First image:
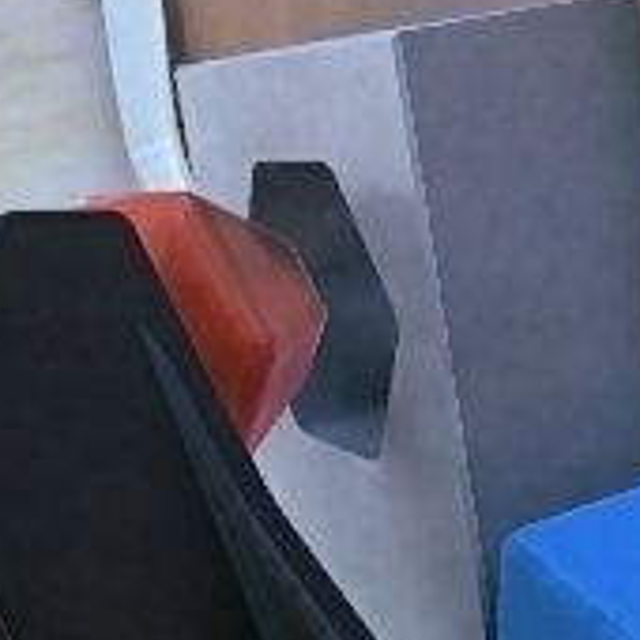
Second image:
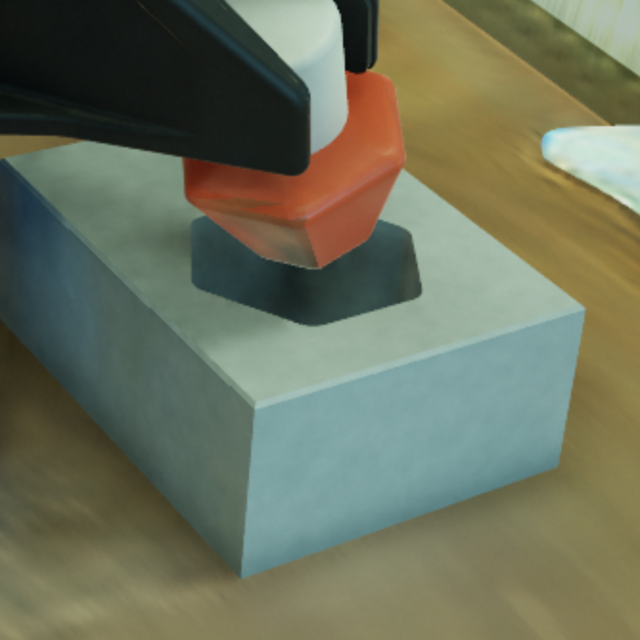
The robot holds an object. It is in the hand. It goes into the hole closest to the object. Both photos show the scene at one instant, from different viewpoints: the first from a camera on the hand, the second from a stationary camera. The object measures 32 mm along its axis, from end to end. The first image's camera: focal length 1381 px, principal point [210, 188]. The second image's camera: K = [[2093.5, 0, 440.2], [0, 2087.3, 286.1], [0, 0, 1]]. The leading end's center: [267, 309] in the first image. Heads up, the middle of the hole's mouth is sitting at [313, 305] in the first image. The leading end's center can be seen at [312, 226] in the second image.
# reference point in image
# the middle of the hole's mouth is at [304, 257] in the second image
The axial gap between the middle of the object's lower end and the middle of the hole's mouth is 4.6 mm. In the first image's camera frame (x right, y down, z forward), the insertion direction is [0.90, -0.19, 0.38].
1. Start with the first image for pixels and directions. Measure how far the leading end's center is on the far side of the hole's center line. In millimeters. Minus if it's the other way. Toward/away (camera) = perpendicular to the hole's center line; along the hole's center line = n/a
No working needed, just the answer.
0.2
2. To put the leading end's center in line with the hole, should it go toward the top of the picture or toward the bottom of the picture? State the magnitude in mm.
0.6 mm down
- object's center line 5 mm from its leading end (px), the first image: [230, 319]
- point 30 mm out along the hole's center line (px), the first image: [12, 383]
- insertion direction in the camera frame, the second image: [-0.11, 0.85, 0.51]
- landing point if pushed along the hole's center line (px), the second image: [309, 258]
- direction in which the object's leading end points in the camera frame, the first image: [0.72, -0.12, 0.68]
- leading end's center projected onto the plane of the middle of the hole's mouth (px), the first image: [310, 298]
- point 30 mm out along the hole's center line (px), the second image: [325, 35]
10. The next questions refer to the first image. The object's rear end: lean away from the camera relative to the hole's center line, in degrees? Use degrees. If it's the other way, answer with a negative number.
-21
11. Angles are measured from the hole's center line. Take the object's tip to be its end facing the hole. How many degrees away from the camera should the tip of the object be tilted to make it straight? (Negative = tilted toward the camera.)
-21°
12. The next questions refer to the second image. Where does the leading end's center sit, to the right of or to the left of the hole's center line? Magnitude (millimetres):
0.6 mm right
